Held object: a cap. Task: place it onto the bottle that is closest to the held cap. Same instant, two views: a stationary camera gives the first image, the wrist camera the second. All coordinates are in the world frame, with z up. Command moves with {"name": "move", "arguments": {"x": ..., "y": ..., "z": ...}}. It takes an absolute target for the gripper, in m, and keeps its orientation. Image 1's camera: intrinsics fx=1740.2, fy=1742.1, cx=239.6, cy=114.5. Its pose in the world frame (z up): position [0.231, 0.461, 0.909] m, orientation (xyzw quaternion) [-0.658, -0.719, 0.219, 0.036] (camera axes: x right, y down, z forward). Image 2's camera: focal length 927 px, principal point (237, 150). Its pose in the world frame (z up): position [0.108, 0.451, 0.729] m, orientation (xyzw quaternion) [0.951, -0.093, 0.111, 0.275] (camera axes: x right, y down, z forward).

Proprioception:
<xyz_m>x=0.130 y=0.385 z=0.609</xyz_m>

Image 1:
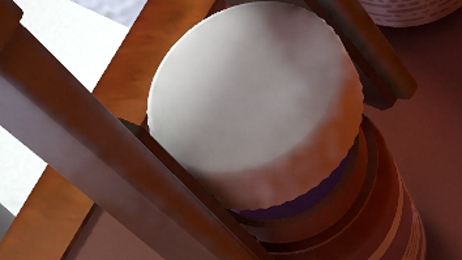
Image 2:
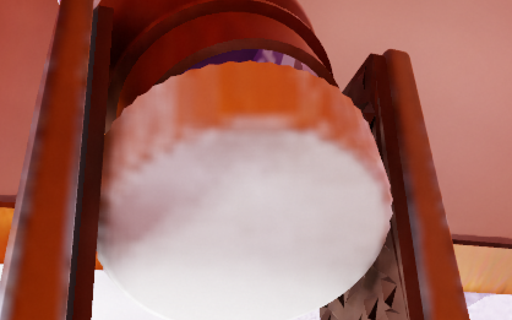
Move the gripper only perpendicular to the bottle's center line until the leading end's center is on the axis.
{"name": "move", "arguments": {"x": 0.133, "y": 0.386, "z": 0.609}}
